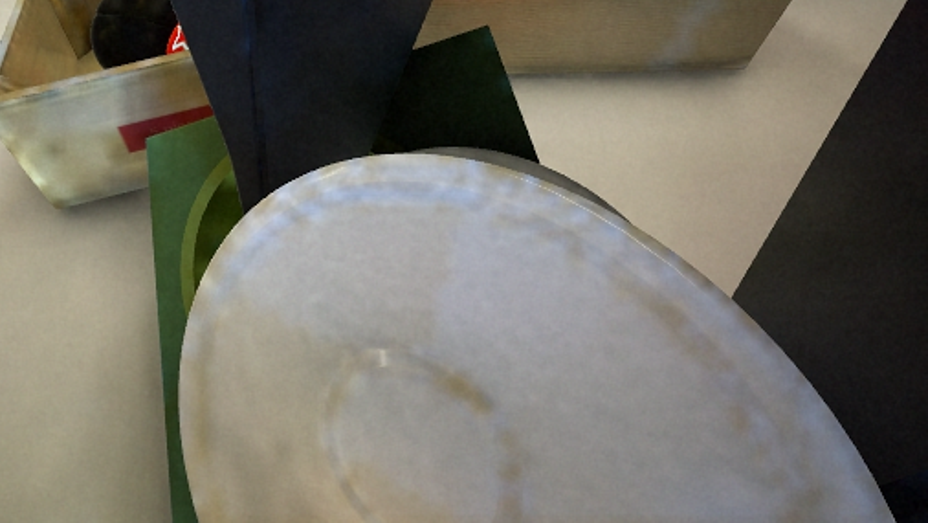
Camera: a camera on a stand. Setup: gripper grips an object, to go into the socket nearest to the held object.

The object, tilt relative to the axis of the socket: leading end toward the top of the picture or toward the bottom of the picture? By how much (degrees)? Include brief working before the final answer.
Leading end at [456, 314]
30 mm back along its center line: [433, 376]
If it were straight, that would be at [440, 374]
The difference has a component of 3.0 px toward the bottom of the picture
At about 12.51 px/mm, that's 3.0 / 12.51 = 0.2 mm
Its tail end leans asin(0.2 / 30) = 0° that way
So: 0 degrees
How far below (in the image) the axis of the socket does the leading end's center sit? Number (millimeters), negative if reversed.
+4.5
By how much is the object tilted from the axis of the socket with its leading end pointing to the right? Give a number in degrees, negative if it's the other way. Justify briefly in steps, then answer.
Leading end at [456, 314]
30 mm back along its center line: [433, 376]
If it were straight, that would be at [440, 374]
The difference has a component of 7.2 px to the left
At about 12.61 px/mm, that's 7.2 / 12.61 = 0.6 mm
Its tail end leans asin(0.6 / 30) = 1° that way, so its leading end points to the right
So: +1
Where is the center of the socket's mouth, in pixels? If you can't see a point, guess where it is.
[304, 272]
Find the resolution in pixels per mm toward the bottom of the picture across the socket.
5.6
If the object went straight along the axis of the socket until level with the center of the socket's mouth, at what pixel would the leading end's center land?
[457, 311]
